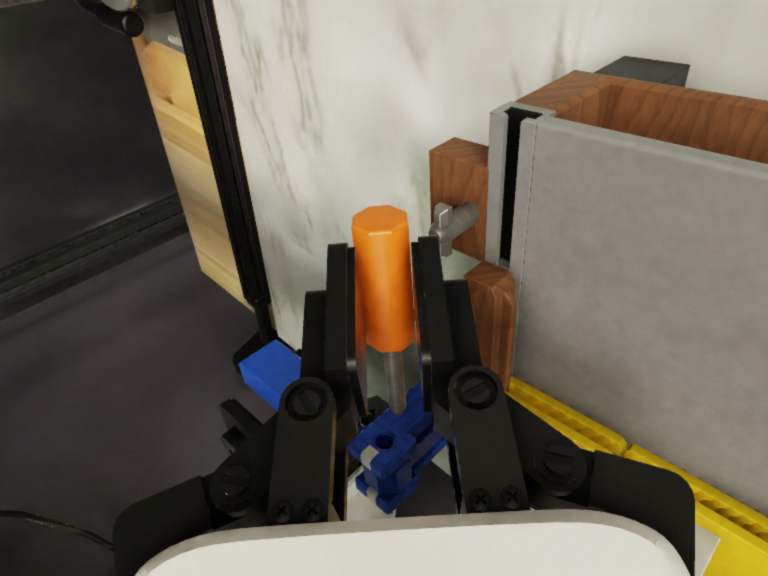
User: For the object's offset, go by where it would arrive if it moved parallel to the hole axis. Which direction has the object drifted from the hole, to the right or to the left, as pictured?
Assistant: It has drifted to the right.
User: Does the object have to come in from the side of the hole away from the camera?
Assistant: No
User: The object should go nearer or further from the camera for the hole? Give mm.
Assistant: Further, 1.6 mm.
